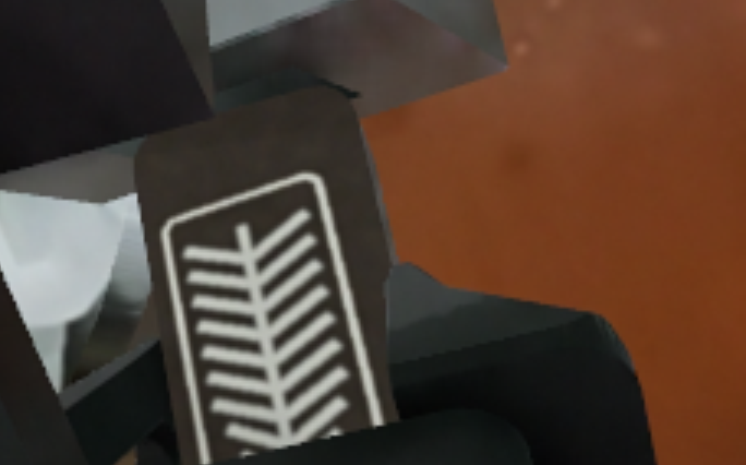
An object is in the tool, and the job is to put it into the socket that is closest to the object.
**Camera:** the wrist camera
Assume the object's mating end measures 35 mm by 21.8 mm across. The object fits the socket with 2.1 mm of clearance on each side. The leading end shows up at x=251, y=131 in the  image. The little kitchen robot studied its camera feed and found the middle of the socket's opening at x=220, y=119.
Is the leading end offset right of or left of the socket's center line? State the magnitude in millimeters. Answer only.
Right, 4.3 mm

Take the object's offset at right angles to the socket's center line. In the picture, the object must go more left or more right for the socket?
More left

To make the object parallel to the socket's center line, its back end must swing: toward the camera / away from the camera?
Away

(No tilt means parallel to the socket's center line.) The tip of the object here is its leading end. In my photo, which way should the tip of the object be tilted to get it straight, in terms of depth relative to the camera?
Toward the camera

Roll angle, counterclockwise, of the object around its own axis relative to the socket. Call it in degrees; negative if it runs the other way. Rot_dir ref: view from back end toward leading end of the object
-18

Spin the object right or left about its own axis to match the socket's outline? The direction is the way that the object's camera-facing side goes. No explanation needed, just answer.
Left

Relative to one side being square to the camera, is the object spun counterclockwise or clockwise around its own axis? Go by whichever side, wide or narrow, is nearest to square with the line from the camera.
Counterclockwise

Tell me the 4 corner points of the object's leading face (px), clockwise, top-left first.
x=139, y=134, x=333, y=80, x=353, y=129, x=177, y=177

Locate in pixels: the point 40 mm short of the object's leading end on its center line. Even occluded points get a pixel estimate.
x=304, y=375

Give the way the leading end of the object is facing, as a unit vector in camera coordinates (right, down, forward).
[-0.21, -0.94, 0.27]

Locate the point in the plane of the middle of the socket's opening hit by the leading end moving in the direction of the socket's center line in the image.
x=247, y=114
